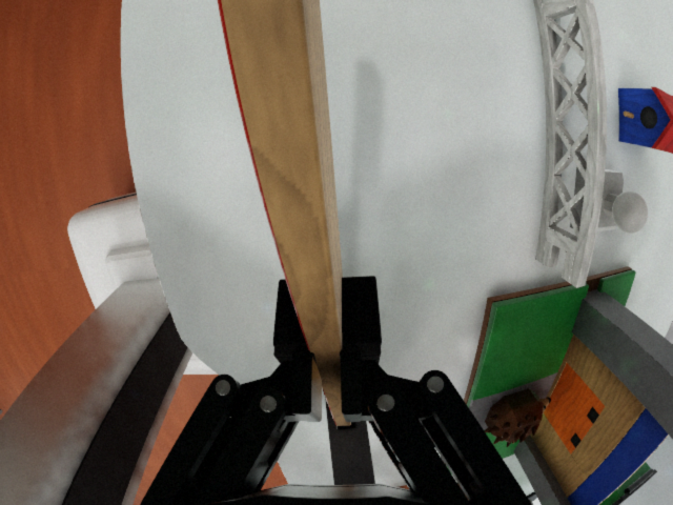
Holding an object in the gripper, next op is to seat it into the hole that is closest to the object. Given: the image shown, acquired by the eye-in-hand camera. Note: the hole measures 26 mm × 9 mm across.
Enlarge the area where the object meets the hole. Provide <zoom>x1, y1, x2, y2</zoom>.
<zoom>260, 330, 410, 480</zoom>
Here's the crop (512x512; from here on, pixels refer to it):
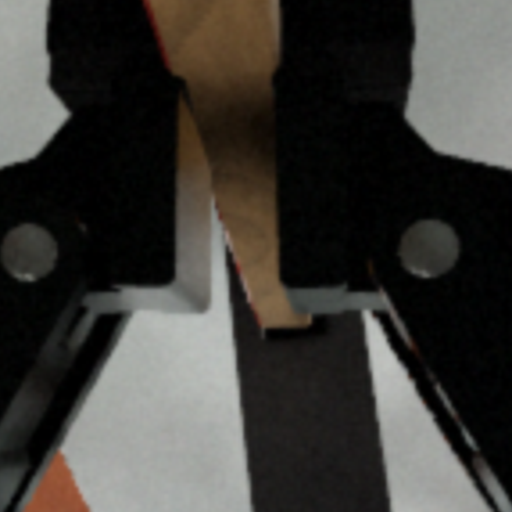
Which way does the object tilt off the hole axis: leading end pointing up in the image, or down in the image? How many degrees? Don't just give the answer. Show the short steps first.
Leading end at (284, 243)
50 mm back along its center line: (260, 105)
If it were straight, that would be at (271, 133)
The difference has a component of 28.9 px up in the image
At about 10.06 px/mm, that's 28.9 / 10.06 = 2.9 mm
Its tail end leans asin(2.9 / 50) = 3° that way, so its leading end points down in the image
Answer: down, 3°
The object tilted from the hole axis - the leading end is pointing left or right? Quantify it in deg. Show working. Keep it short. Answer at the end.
Leading end at (284, 243)
50 mm back along its center line: (260, 105)
If it were straight, that would be at (271, 133)
The difference has a component of 11.6 px left
At about 10.79 px/mm, that's 11.6 / 10.79 = 1.1 mm
Its tail end leans asin(1.1 / 50) = 1° that way, so its leading end points right
Answer: right, 1°
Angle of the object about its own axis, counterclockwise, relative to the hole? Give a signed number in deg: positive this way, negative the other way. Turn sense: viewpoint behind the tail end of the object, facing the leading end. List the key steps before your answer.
Across its leading end, its midline runs from (258, 243) to (310, 242)
Matched to the hole, that would run from (259, 246) to (310, 240)
So it's rolled about 6° clockwise
Answer: -6
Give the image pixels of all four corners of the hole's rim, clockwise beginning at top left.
(243, 164), (306, 157), (330, 334), (263, 342)
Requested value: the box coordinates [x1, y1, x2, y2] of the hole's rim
[243, 157, 330, 342]
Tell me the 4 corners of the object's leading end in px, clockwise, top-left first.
(259, 162), (309, 161), (311, 327), (258, 327)
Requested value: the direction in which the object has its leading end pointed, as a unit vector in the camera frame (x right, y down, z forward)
[0.06, 0.68, 0.73]
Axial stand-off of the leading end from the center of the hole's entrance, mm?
Unclear from nearly end-on: probably 0 to 12 mm. A look from the side would help.
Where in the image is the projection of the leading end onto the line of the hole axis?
(285, 245)
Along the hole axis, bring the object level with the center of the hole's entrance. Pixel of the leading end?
(285, 246)
